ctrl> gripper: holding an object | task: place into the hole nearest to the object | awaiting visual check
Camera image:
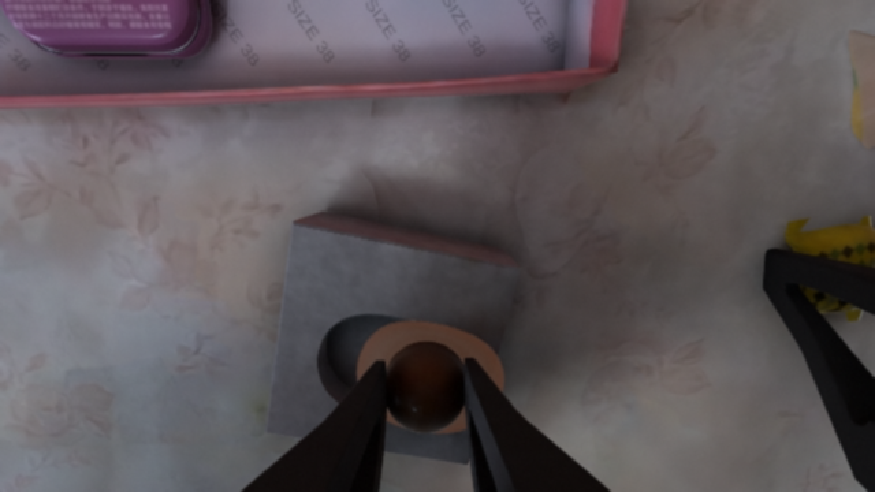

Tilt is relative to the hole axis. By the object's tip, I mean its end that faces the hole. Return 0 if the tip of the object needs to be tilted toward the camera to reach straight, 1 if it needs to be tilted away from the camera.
0
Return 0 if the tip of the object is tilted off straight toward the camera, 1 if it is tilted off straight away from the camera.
1
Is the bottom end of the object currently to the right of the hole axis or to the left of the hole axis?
Right
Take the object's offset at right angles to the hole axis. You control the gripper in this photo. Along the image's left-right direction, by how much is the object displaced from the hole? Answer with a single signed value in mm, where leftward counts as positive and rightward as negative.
-13.9 mm
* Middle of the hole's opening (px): (391, 367)
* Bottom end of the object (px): (431, 375)
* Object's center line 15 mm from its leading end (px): (431, 401)
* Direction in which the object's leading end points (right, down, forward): [-0.02, -0.13, 0.99]
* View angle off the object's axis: 28.4 degrees
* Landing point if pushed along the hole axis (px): (431, 368)
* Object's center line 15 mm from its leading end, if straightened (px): (431, 404)
